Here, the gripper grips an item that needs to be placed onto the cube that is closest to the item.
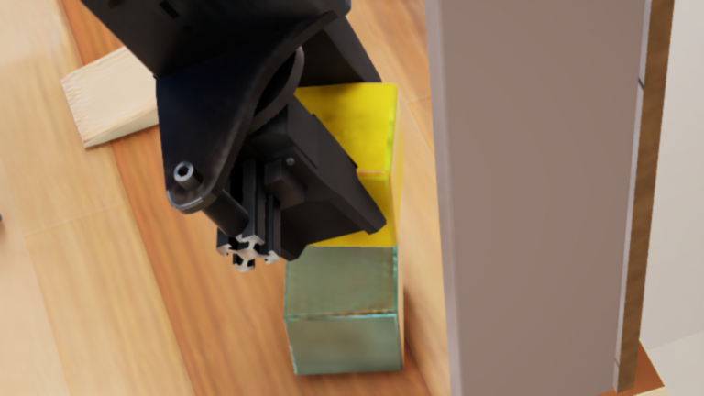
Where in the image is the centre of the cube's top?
(340, 267)
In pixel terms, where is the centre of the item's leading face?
(342, 201)
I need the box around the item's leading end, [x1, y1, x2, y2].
[278, 155, 404, 249]
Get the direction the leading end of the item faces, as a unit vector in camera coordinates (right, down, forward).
[0.08, 0.60, 0.79]
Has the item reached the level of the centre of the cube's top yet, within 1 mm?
no
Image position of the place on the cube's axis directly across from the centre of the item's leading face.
(332, 211)
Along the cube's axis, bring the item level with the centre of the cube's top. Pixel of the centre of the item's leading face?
(350, 257)
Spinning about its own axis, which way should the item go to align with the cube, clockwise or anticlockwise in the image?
It should go anticlockwise.
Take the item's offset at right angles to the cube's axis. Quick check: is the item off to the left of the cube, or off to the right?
It's off to the right.
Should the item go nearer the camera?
Yes
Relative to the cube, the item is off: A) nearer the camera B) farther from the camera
B
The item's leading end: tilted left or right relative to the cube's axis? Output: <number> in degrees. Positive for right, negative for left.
0
